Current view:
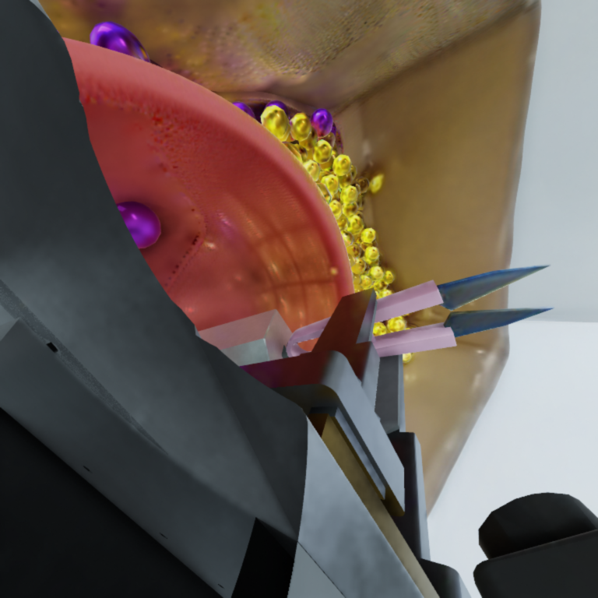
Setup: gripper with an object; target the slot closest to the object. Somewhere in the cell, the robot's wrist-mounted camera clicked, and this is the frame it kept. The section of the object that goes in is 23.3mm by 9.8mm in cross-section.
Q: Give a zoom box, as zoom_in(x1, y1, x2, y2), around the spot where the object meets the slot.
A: zoom_in(190, 240, 450, 500)
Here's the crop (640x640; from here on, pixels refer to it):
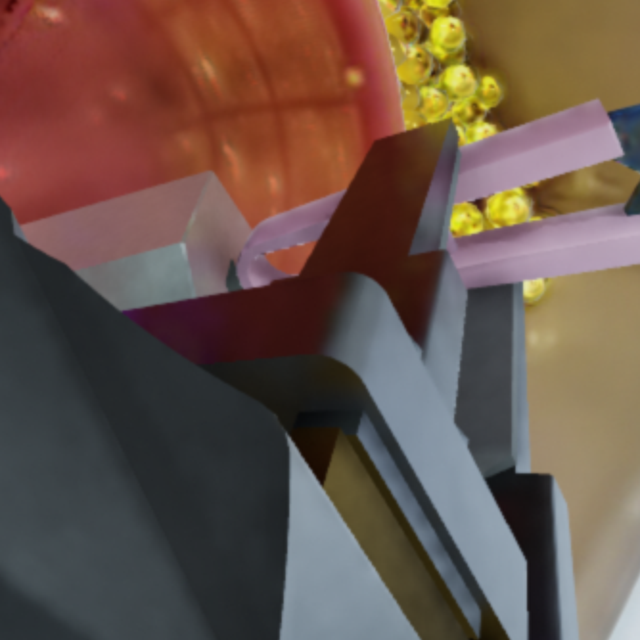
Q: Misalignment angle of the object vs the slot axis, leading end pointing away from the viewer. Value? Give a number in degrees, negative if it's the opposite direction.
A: 17
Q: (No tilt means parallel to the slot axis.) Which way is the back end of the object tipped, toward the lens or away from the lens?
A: Toward the lens
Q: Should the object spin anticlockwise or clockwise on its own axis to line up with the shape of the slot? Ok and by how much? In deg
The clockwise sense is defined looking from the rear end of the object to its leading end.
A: Clockwise, 1 degree
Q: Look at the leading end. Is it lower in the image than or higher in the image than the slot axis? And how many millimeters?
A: Higher, 9 mm
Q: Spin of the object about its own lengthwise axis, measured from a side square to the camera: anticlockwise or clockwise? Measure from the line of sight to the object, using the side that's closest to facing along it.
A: Anticlockwise
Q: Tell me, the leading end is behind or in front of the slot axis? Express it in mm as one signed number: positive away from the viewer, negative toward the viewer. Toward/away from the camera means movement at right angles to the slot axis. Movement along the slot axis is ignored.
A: -2
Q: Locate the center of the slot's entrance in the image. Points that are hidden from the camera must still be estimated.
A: (246, 313)
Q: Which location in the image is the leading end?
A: (247, 273)
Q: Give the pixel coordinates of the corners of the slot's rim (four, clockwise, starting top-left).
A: (231, 256), (265, 339), (261, 371), (225, 283)
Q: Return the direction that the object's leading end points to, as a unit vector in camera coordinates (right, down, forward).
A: [-0.84, 0.30, 0.44]
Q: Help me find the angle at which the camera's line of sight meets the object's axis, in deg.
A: 58 degrees
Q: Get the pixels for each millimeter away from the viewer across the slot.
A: 1.2
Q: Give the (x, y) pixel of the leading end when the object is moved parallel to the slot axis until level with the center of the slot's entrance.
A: (235, 276)
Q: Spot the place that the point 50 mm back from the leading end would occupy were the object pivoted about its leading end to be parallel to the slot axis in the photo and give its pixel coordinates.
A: (469, 216)
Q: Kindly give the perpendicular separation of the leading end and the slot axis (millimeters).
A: 9 mm
